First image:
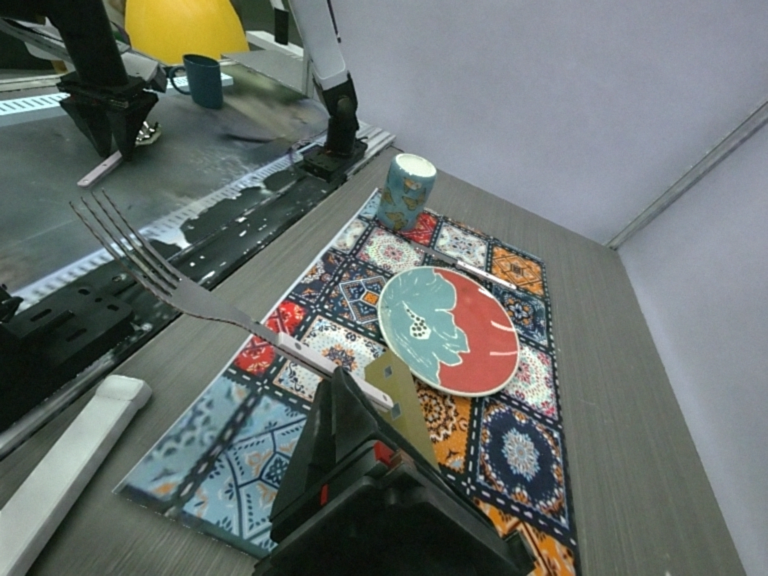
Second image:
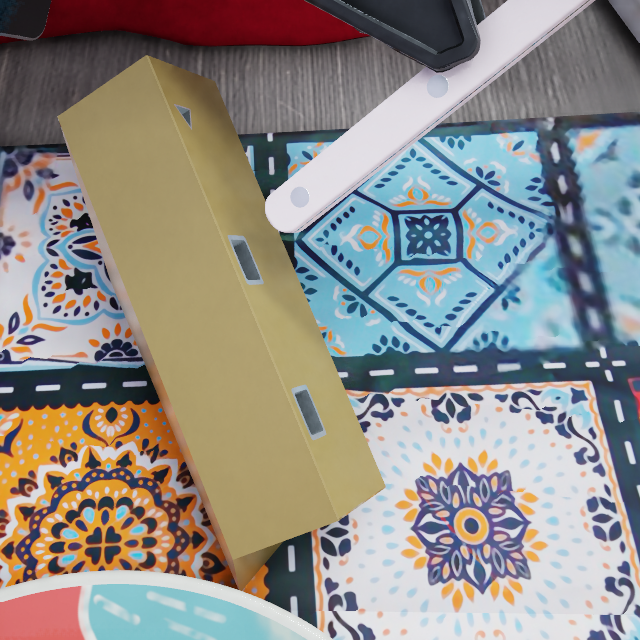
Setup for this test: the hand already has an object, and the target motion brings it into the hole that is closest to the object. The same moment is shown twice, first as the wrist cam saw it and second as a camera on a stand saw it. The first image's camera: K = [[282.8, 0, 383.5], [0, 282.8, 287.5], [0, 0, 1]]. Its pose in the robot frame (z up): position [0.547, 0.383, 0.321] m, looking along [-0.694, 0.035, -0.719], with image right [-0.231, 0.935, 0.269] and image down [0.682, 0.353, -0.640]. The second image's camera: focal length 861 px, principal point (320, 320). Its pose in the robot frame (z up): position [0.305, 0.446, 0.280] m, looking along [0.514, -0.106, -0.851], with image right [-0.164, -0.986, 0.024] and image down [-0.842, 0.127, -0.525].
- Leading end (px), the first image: (389, 405)
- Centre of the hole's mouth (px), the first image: (395, 410)
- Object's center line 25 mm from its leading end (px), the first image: (370, 394)
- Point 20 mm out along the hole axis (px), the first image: (381, 399)
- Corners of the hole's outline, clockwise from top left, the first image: (390, 407), (398, 402), (400, 414), (393, 419)
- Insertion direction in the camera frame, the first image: [0.62, 0.65, 0.43]
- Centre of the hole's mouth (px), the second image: (245, 259)
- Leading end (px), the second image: (274, 222)
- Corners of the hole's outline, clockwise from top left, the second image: (230, 239), (244, 240), (261, 279), (247, 280)
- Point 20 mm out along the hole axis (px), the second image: (304, 228)
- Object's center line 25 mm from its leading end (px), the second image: (344, 166)
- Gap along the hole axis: 14.1 mm
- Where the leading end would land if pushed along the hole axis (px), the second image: (233, 244)
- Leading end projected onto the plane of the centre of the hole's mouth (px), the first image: (399, 413)
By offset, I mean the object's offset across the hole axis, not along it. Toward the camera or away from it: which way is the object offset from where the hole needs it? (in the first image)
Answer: Toward
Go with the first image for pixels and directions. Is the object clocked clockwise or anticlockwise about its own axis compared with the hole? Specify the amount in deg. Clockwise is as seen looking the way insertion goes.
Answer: 3° anticlockwise
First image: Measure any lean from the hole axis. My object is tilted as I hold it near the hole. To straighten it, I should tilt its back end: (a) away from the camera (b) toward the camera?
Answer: a
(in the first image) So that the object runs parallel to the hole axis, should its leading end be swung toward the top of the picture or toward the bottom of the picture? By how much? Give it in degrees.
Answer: 5° down
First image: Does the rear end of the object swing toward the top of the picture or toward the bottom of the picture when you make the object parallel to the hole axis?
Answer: Up
